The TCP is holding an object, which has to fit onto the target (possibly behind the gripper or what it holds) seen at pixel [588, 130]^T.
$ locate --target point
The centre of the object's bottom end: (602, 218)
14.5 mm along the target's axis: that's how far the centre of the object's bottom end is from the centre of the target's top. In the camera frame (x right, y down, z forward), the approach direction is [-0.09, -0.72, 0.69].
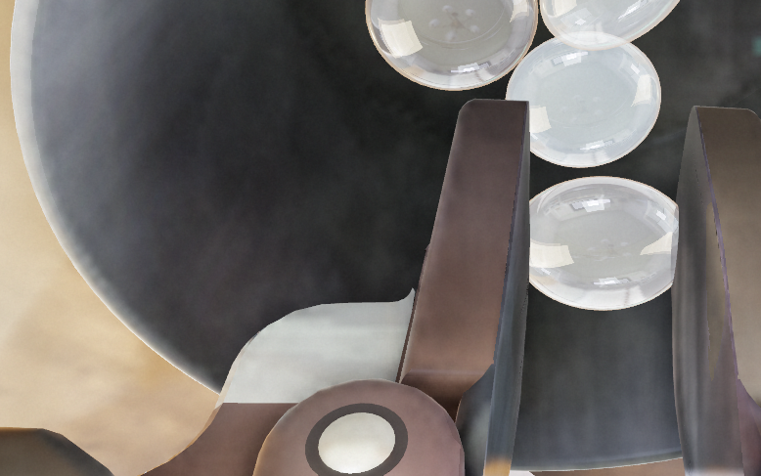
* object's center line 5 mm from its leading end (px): (601, 256)
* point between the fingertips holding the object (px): (606, 187)
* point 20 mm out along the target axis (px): (607, 255)
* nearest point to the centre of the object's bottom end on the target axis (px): (601, 217)
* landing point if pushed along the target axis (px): (588, 131)
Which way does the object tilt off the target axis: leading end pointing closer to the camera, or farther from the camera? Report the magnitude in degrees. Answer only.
closer, 7.4 degrees
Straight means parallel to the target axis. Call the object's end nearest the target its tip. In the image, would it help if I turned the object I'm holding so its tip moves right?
No
